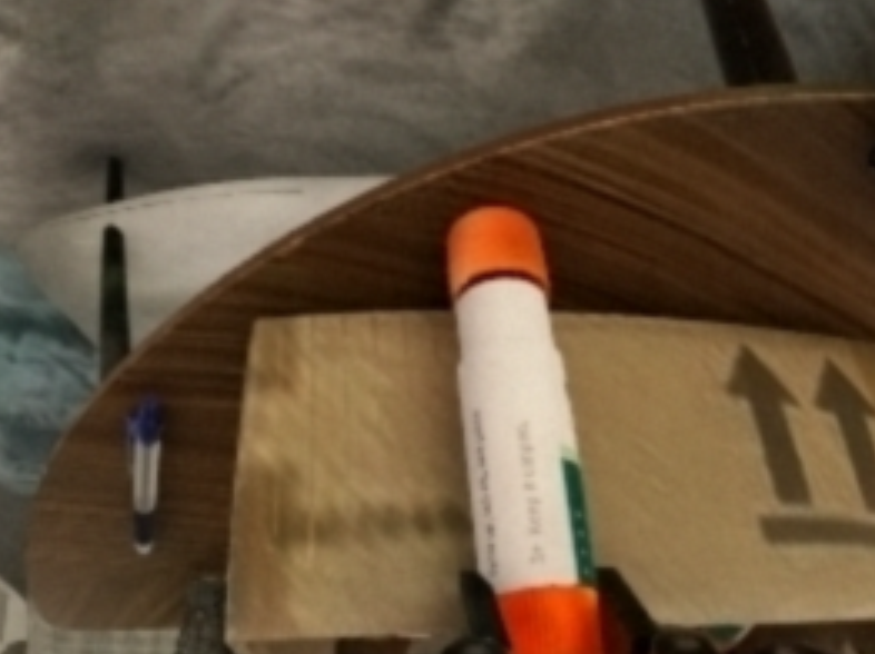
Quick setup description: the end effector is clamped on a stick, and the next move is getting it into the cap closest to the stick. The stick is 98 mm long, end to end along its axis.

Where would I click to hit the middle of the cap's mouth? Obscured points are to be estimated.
(501, 300)

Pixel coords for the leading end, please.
(501, 305)

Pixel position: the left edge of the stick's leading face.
(456, 311)

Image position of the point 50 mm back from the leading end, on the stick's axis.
(525, 477)

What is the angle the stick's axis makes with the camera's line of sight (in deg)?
55 deg

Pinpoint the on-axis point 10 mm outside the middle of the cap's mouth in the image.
(504, 328)

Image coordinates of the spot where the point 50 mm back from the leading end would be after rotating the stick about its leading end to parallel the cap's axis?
(521, 468)

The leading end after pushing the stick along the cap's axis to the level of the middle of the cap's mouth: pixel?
(500, 300)

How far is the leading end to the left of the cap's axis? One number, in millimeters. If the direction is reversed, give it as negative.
0.2

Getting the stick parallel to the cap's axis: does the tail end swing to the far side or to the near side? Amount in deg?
near side, 6 deg

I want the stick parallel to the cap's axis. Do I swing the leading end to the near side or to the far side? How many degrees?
far side, 6 deg
